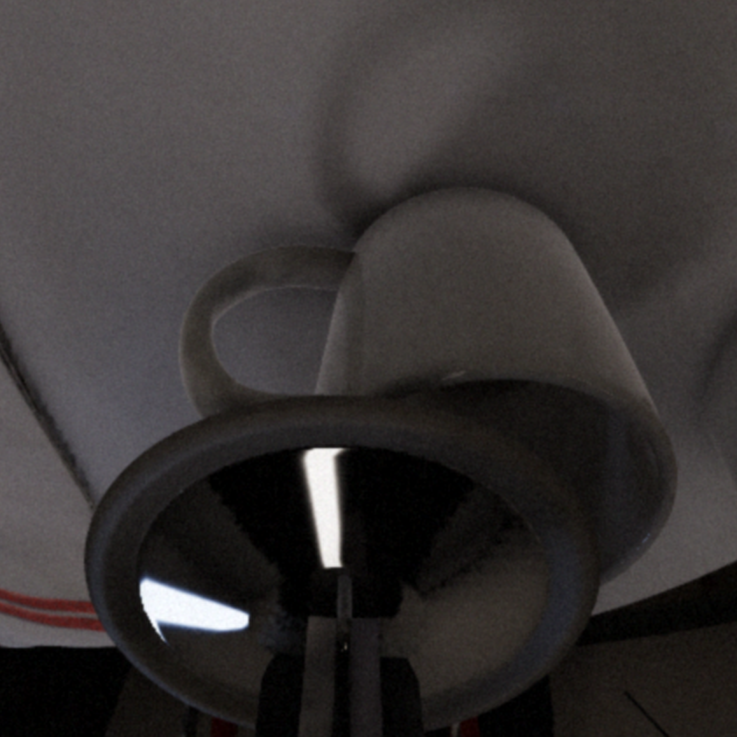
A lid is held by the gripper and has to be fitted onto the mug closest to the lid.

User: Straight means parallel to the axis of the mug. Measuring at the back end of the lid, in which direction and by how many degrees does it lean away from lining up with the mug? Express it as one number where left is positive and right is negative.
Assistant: -4.9°
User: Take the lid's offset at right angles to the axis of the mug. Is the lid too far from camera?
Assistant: Yes
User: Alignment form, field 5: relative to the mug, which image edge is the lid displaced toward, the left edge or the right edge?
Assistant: Left edge
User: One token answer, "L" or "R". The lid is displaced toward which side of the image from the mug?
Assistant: L
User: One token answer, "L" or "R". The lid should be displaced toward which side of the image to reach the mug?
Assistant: R
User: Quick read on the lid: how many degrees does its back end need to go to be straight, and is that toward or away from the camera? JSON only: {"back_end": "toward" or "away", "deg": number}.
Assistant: {"back_end": "away", "deg": 7.2}
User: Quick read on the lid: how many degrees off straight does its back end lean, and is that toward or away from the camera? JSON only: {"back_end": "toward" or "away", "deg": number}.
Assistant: {"back_end": "toward", "deg": 7.2}
